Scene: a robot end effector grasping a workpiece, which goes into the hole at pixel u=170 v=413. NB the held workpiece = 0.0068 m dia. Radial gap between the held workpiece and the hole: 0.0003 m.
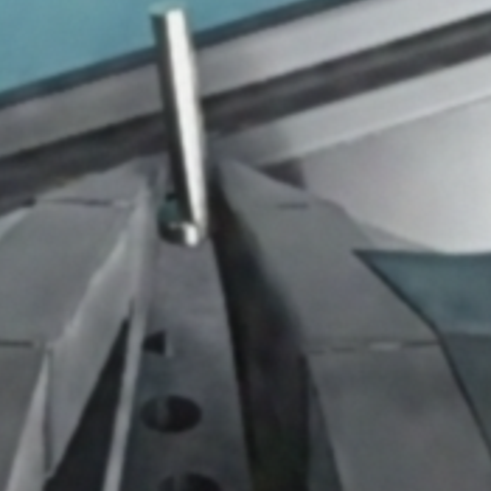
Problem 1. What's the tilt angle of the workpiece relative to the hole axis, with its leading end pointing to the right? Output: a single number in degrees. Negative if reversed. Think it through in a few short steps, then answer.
Leading end at (188, 231)
20 mm back along its center line: (166, 75)
If it were straight, that would be at (192, 73)
The difference has a component of 25.8 px to the left
At about 9.17 px/mm, that's 25.8 / 9.17 = 2.8 mm
Its tail end leans asin(2.8 / 20) = 8° that way, so its leading end points to the right
Answer: 8
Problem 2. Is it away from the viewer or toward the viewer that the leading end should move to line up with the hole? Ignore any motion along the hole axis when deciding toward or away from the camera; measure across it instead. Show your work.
Leading end at (188, 231), hole at (170, 413)
Gap along the axis ≈ 21.6 mm
Pushed straight in, it lands at (184, 382)
Its miss has a component of 31.8 px away from the viewer
Scale that way ≈ 4.91 px/mm
Offset = 31.8 / 4.91 = 6.5 mm
Answer: toward
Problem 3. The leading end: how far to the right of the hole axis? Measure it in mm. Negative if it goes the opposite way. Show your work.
Leading end at (188, 231), hole at (170, 413)
Gap along the axis ≈ 21.6 mm
Pushed straight in, it lands at (184, 382)
Its miss has a component of 13.4 px to the right
Scale that way ≈ 8.32 px/mm
Offset = 13.4 / 8.32 = 1.6 mm
Answer: 1.6
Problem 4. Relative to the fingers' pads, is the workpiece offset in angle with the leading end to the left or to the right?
right
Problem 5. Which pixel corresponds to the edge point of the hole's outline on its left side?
(139, 413)
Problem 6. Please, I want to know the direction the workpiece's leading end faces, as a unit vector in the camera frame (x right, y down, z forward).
[0.10, 0.94, 0.33]
